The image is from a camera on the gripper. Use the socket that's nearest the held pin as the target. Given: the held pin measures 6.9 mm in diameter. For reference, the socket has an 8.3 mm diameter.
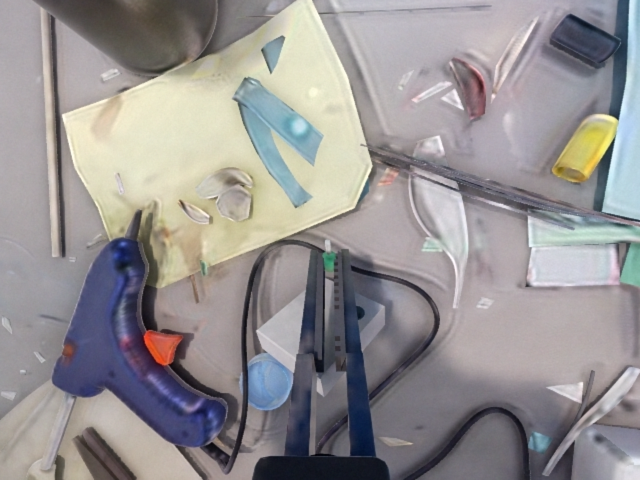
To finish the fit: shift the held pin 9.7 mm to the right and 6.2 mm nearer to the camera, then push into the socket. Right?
Yes. It's already straight, so go ahead.
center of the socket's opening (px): (354, 312)
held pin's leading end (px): (330, 268)
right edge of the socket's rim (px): (362, 312)
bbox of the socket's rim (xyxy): [346, 307, 362, 319]
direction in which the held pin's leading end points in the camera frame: [0.10, 0.84, 0.53]
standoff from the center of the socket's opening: 26.0 mm
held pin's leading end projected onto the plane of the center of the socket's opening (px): (335, 306)
